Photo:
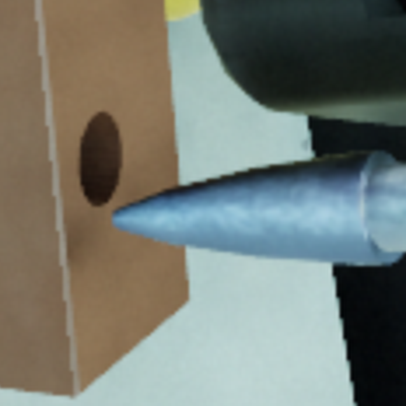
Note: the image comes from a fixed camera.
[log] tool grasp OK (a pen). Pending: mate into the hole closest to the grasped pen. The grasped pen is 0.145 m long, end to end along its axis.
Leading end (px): (118, 219)
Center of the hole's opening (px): (100, 159)
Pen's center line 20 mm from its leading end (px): (294, 210)
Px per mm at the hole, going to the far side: 4.8
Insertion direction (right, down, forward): [-0.90, -0.06, 0.44]
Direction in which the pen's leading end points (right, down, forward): [-0.82, 0.06, 0.57]
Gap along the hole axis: 3 mm
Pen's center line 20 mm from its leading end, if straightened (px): (310, 236)
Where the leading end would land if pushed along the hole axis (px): (92, 216)
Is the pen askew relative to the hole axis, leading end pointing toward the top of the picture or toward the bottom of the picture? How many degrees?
6° down
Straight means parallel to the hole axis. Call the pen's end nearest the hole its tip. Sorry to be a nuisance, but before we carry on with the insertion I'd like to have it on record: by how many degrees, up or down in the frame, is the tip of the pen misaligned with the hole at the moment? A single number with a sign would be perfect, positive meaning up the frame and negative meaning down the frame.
-6°
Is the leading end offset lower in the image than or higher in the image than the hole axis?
Lower
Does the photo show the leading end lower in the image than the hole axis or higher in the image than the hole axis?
Lower
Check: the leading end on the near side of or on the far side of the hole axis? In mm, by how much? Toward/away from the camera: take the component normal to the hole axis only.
1 mm to the near side
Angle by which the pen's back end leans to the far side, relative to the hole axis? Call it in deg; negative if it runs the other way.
-9
